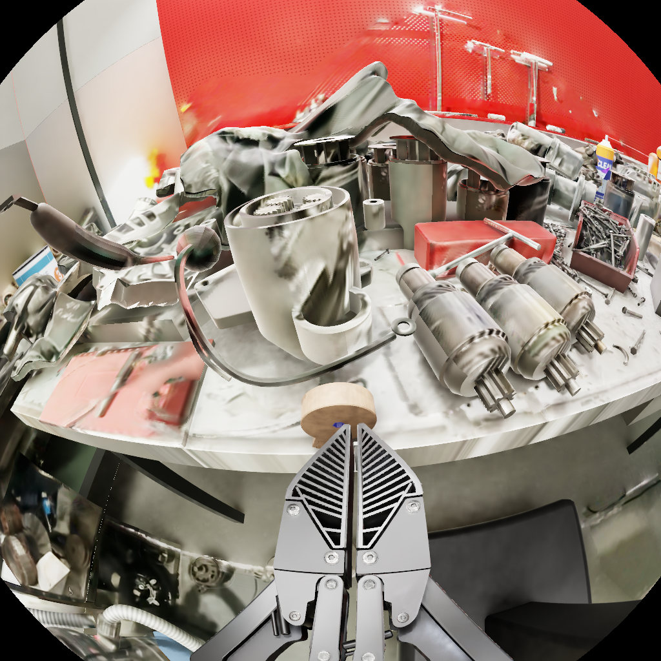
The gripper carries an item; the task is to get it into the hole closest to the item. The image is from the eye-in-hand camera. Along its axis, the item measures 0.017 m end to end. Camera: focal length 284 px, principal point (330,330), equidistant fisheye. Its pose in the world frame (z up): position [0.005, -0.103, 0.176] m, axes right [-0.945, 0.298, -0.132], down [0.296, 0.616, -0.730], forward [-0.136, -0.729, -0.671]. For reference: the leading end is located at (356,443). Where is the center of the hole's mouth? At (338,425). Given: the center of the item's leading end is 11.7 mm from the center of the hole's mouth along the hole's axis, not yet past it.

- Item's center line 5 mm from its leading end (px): (356,451)
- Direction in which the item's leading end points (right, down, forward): [-0.01, -0.52, 0.85]
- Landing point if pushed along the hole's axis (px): (354,425)

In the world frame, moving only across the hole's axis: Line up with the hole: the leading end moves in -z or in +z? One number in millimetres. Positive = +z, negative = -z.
+3.0

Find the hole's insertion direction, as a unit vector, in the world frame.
[-0.26, -0.96, 0.00]

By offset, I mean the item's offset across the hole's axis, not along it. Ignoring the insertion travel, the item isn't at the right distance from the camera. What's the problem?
It's too far from the camera.

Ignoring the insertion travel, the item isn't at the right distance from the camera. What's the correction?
Bring it closer to the camera.

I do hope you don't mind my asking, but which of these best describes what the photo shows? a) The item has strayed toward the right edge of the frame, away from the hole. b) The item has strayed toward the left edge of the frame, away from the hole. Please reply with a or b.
a

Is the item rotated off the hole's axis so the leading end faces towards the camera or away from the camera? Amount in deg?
Hard to tell from this view: probably between 15.0° towards and 15.0° away. I'd look again from closer, or from another side.

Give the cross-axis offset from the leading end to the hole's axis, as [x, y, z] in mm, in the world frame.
[8.4, -2.3, 3.0]
